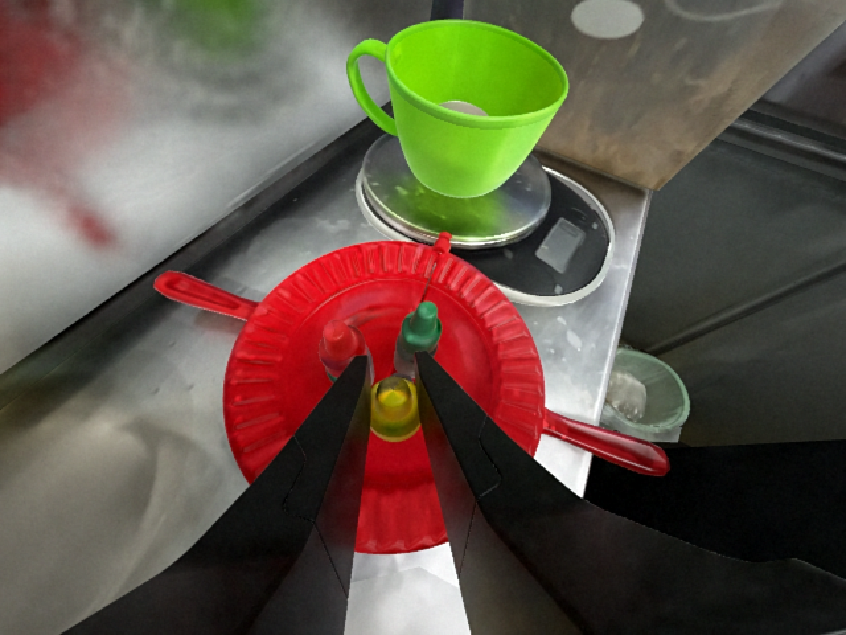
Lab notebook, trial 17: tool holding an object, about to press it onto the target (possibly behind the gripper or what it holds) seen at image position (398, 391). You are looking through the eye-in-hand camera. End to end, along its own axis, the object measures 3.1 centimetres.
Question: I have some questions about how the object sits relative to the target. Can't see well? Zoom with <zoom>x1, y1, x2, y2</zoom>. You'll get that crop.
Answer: <zoom>320, 330, 500, 510</zoom>
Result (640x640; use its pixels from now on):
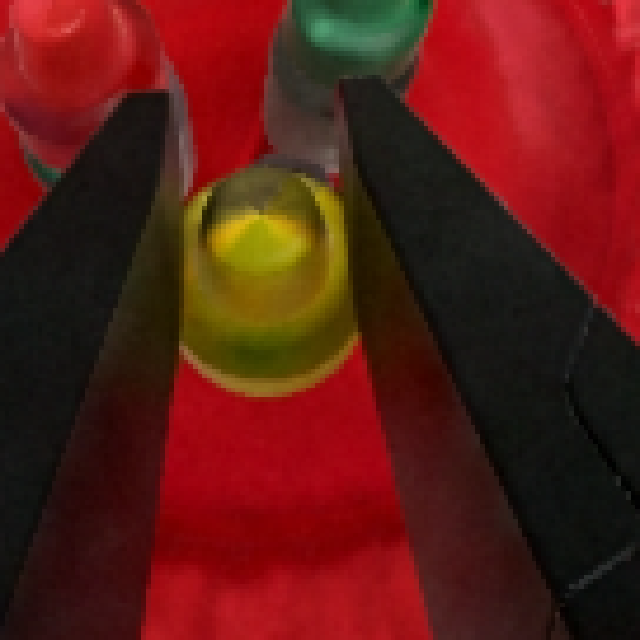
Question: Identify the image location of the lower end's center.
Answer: x=269, y=294
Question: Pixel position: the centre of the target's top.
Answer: x=279, y=219
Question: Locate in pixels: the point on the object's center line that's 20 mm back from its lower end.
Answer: x=265, y=251
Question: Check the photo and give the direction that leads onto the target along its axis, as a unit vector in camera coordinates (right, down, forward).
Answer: [-0.08, 0.47, 0.88]
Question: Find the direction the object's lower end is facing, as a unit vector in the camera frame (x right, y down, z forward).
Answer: [-0.07, 0.50, 0.86]
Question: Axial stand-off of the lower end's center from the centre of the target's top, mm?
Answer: Unclear from nearly end-on: about 2 to 15 mm. A side view would help.
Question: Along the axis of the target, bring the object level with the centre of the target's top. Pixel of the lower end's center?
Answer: x=269, y=305
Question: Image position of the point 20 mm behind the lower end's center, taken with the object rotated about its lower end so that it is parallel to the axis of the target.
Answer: x=268, y=259
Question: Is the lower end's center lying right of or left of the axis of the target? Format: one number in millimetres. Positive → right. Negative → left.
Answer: -0.7
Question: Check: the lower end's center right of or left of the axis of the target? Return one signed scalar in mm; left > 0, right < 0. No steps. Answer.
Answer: 0.7
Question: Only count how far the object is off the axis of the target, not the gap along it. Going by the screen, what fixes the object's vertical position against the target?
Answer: Bring it higher
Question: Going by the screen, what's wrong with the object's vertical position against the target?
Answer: It's low
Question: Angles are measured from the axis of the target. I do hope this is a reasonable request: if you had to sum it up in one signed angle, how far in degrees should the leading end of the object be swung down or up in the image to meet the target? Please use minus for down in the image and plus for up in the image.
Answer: +2°
